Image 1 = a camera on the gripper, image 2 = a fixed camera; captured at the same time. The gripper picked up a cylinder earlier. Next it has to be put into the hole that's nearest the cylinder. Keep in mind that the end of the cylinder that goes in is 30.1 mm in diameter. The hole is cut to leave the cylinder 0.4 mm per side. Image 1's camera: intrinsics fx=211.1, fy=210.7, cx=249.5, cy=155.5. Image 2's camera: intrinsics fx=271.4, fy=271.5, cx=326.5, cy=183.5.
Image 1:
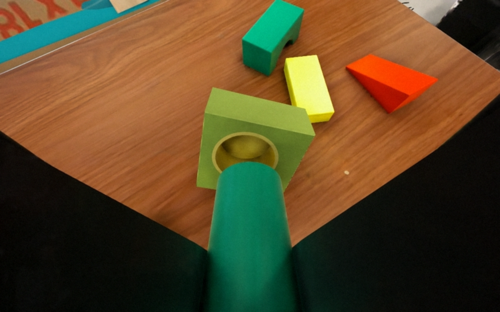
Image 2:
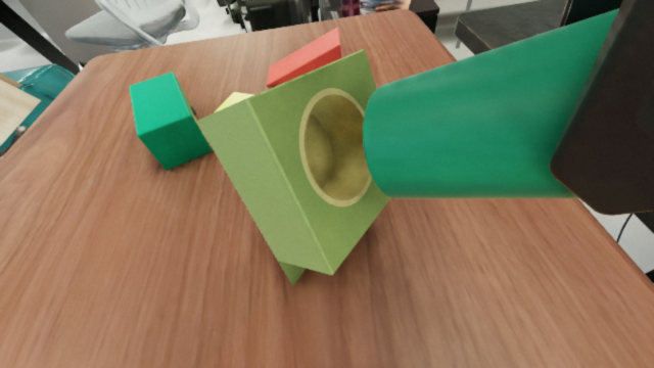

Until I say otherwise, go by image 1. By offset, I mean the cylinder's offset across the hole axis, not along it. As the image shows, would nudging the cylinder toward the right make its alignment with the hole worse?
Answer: Yes
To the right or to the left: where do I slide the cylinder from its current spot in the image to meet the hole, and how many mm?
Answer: To the left, 2.3 mm
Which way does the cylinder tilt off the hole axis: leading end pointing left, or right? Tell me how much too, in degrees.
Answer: 1° left
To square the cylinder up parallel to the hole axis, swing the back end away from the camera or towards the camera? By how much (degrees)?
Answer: 1° towards
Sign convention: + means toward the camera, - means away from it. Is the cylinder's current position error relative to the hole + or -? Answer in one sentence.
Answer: The error is -.
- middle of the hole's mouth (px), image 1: [245, 159]
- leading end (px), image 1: [249, 183]
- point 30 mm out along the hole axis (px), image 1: [243, 208]
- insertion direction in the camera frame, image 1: [0.01, -0.66, 0.75]
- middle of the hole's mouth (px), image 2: [343, 148]
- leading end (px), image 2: [392, 142]
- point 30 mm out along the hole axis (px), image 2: [449, 132]
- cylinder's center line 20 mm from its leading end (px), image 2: [476, 131]
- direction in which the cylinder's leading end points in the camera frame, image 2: [-0.74, 0.02, 0.67]
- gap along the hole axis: 1.46 cm
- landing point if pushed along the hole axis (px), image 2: [349, 148]
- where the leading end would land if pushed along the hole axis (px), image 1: [249, 162]
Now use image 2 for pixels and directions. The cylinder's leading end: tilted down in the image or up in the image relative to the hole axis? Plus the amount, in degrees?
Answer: 0°
